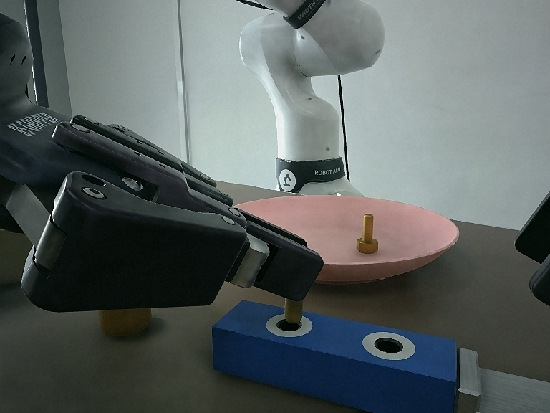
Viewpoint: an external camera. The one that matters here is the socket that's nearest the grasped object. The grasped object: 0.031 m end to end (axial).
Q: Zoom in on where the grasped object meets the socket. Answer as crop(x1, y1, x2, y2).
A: crop(230, 270, 330, 370)
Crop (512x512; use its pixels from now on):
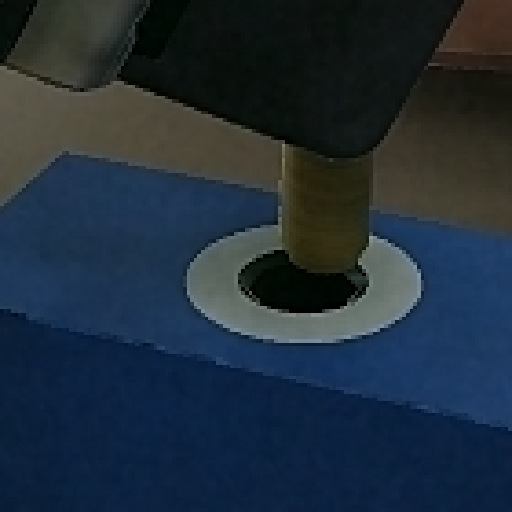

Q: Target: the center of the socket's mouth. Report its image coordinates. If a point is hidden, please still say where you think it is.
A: [303, 279]

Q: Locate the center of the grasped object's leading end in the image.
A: [323, 256]

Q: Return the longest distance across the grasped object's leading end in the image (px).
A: 85

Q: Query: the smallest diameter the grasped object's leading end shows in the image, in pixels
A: 47

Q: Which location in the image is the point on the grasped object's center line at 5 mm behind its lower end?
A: [325, 206]

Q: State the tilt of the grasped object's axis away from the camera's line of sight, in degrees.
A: 58

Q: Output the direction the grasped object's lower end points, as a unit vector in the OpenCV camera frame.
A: [-0.03, 0.96, 0.29]

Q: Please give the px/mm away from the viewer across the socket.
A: 5.7

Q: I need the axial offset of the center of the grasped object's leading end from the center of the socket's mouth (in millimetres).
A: 2.0

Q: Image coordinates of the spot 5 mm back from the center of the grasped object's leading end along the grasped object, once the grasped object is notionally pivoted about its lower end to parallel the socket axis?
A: [323, 204]

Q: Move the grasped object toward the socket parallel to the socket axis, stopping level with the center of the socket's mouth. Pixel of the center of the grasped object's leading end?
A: [323, 277]

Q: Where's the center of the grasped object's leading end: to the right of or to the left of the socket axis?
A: right

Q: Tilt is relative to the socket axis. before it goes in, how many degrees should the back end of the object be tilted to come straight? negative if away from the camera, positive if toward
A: -4°

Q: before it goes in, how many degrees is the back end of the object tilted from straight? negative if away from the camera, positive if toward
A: +4°

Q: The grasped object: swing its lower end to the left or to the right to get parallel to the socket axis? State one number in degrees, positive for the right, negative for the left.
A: 2

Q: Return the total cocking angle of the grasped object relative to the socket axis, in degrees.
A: 5
